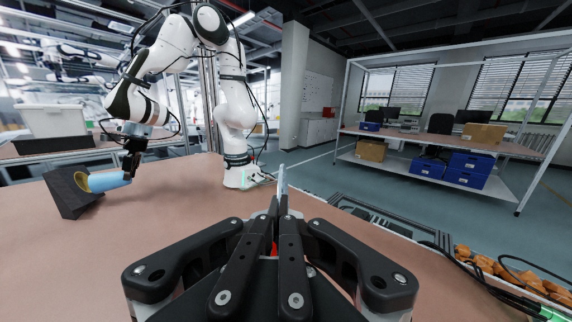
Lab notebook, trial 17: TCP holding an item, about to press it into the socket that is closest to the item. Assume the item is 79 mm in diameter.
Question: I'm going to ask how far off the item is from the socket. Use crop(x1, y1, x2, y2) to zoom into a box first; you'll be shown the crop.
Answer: crop(40, 140, 140, 240)
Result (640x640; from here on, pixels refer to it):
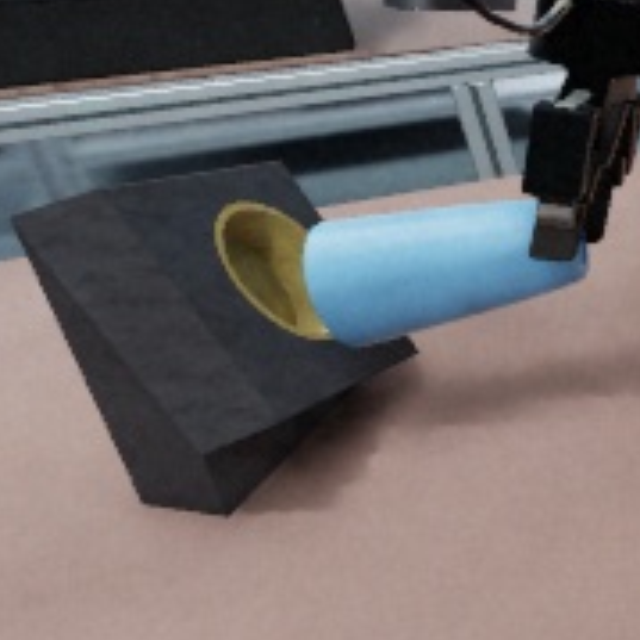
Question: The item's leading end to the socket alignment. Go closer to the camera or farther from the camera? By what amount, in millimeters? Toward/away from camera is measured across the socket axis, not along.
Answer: Hard to tell from this view: probably between 14.0 mm closer and 0.0 mm. A closer look or another angle would help.
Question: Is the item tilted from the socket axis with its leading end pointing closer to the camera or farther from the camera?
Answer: closer
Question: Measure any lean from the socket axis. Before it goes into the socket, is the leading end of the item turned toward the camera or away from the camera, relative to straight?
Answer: toward
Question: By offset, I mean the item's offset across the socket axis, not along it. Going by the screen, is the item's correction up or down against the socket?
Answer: The correction is up on the screen.
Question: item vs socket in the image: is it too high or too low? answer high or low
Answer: low
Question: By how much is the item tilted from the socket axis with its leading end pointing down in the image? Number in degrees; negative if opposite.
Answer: -14
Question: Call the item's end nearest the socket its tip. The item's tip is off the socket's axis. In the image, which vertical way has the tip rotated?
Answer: Up
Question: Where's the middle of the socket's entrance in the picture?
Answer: (288, 271)
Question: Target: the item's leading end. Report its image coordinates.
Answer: (341, 285)
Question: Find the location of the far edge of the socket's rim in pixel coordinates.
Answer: (327, 257)
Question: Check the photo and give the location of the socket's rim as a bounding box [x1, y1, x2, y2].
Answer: [222, 209, 347, 333]
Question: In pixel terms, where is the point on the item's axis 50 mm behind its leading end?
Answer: (452, 263)
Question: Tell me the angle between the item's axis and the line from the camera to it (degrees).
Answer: 70°
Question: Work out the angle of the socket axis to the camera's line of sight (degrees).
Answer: 65°
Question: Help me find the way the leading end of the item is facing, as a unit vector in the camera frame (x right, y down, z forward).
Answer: [-0.85, 0.21, -0.48]
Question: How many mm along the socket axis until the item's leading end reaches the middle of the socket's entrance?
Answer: 12.6 mm
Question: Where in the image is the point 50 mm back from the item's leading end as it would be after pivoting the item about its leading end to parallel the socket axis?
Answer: (442, 247)
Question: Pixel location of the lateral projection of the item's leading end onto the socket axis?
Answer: (315, 261)
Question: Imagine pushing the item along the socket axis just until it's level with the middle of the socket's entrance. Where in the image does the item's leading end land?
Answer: (315, 295)
